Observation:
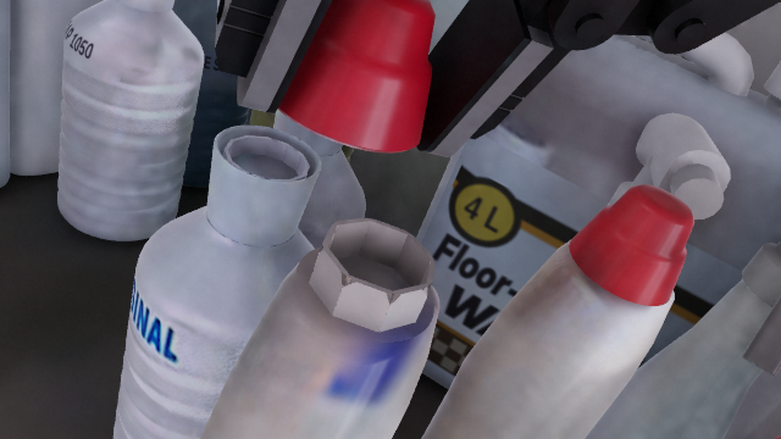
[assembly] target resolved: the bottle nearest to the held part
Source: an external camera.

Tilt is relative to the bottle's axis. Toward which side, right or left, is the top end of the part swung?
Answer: right

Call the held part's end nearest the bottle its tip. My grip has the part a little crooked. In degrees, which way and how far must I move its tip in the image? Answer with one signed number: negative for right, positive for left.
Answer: -2°

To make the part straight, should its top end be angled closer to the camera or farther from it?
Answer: It should be angled closer to the camera.

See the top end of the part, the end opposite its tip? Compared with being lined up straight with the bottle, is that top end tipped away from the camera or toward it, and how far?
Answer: Away from the camera, 4 degrees.

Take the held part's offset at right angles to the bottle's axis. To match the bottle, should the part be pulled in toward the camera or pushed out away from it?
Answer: Pulled in
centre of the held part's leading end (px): [343, 113]
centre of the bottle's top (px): [380, 252]
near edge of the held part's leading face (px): [327, 141]
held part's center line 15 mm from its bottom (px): [367, 48]
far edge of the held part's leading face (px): [355, 92]
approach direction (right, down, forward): [-0.32, 0.79, 0.52]
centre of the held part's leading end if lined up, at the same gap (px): [420, 151]
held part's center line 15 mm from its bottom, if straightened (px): [363, 48]
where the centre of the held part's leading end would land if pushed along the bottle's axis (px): [311, 216]
